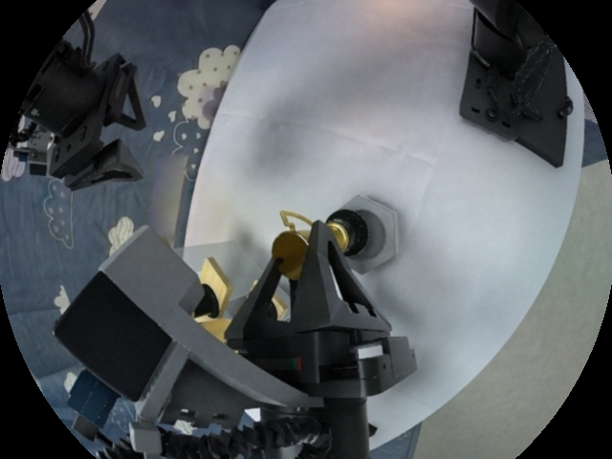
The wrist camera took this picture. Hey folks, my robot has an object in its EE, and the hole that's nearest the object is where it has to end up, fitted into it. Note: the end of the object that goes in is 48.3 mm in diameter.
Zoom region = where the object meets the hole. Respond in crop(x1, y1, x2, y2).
crop(260, 170, 430, 340)
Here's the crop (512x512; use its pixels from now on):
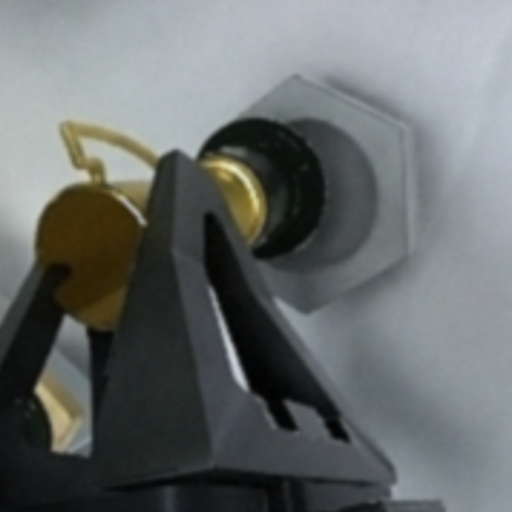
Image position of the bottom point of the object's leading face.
[275, 258]
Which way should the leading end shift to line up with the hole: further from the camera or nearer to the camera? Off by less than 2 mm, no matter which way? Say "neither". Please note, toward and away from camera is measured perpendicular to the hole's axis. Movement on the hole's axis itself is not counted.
Nearer
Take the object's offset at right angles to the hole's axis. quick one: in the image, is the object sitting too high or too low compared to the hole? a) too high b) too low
a
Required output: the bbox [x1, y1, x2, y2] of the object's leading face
[191, 117, 326, 259]
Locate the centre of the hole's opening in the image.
[301, 196]
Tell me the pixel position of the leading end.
[256, 189]
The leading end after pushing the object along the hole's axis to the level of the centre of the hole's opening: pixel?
[264, 188]
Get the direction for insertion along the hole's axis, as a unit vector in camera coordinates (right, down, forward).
[0.53, -0.06, 0.85]
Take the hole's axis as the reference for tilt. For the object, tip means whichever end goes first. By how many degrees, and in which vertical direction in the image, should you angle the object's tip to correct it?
4° down
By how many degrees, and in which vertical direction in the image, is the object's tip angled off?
4° up
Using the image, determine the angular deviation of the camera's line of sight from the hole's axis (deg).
18°
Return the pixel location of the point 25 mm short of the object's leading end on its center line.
[227, 202]
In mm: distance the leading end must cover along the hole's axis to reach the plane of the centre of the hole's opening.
Unclear from this far: about 0 to 14 mm. A closer look would settle it.
